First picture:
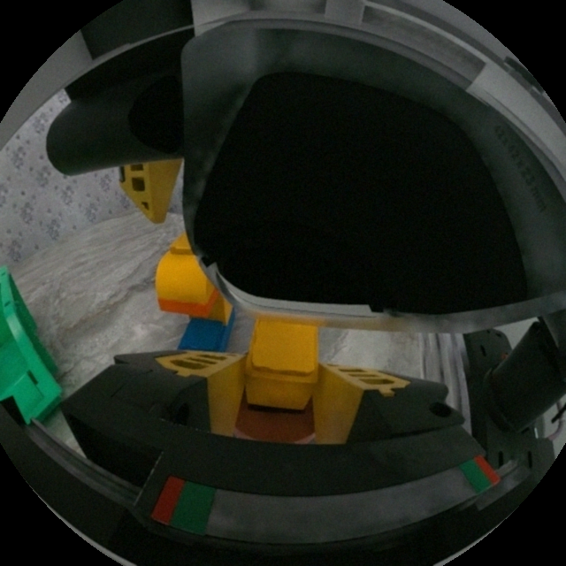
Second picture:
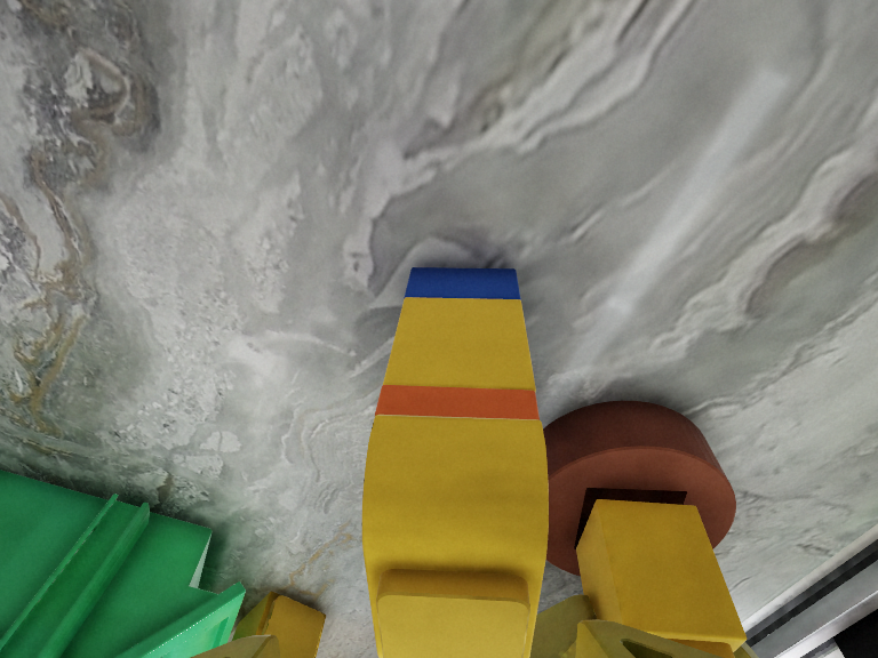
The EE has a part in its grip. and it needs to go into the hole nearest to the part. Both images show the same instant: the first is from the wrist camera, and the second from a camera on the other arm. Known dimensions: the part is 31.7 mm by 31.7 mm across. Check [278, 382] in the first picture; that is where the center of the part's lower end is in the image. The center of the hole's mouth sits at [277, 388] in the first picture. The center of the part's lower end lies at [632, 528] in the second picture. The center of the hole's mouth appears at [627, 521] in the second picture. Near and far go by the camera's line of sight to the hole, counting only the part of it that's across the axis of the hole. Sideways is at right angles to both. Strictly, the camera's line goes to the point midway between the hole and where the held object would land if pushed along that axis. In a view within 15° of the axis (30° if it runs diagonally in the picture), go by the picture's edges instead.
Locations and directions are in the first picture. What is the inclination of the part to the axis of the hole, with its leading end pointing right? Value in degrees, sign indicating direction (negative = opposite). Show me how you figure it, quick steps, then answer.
Leading end at [278, 382]
30 mm back along its center line: [282, 358]
If it were straight, that would be at [282, 352]
The difference has a component of 0.9 px right
At about 2.03 px/mm, that's 0.9 / 2.03 = 0.4 mm
Its rear end leans asin(0.4 / 30) = 1° that way, so its leading end points left
Answer: -1
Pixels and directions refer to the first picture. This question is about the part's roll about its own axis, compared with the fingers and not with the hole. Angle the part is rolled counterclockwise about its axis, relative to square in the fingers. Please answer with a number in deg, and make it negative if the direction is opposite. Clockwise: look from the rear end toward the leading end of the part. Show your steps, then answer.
Across its leading end, its midline runs from [252, 379] to [304, 385]
Square in the fingers, that would run from [252, 379] to [304, 384]
So it's rolled about 1° clockwise
Answer: -1
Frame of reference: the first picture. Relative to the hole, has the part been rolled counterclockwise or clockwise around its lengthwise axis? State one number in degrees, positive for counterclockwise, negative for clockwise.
-3
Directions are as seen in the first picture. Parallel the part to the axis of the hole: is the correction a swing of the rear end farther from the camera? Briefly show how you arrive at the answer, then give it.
If it were straight, the part would be seen about 31° from end-on
It's seen about 24° from end-on
Its rear end leans 31 - 24 = 7° closer to the camera, so its leading end points farther from the camera
Answer: Yes
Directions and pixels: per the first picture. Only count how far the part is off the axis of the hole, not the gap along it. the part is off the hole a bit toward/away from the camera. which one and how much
away, 2.0 mm
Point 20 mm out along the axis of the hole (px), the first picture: [279, 371]
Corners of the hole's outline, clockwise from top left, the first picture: [253, 365], [303, 368], [305, 413], [247, 410]
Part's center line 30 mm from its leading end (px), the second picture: [658, 624]
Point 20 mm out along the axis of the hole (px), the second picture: [644, 576]
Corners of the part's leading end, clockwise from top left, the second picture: [596, 498], [696, 505], [665, 555], [575, 549]
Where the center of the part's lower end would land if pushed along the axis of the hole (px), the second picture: [629, 518]
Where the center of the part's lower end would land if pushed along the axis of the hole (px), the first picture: [278, 386]
